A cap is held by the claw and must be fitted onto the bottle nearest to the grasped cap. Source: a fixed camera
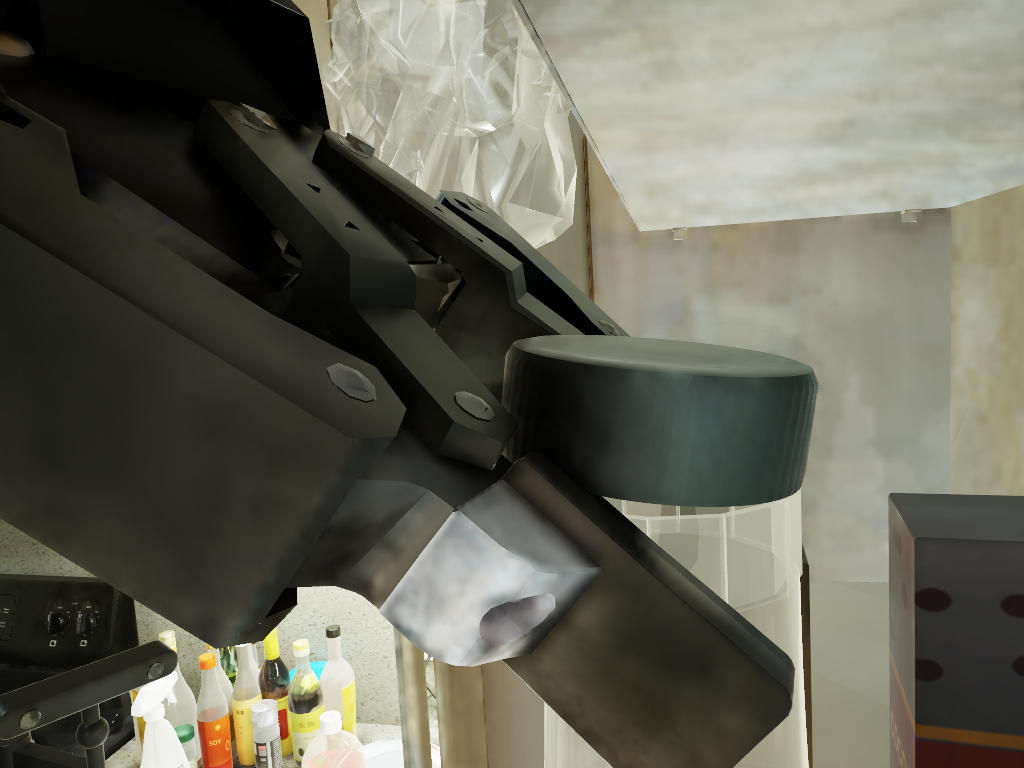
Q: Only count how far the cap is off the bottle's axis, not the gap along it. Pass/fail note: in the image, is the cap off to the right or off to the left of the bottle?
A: Off to the left
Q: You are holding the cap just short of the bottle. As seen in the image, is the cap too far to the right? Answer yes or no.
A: No
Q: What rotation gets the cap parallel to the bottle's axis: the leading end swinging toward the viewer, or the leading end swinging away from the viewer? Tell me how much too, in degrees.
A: Toward, 2°
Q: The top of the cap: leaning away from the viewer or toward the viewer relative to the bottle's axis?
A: Toward
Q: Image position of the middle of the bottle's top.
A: [663, 483]
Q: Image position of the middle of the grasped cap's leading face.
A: [645, 460]
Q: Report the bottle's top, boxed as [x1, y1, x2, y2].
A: [540, 457, 798, 519]
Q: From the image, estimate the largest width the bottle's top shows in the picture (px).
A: 258 px
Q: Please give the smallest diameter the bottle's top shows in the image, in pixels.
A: 62 px
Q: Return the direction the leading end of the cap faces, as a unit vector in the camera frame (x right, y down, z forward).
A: [-0.07, 0.98, 0.17]
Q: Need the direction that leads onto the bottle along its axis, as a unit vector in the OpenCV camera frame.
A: [0.05, 0.99, 0.10]
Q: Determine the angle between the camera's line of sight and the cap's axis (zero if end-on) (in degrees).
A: 76°
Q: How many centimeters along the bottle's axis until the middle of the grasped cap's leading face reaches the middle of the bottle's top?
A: 0.3 cm
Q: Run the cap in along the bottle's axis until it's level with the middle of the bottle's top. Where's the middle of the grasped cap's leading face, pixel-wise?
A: [646, 484]
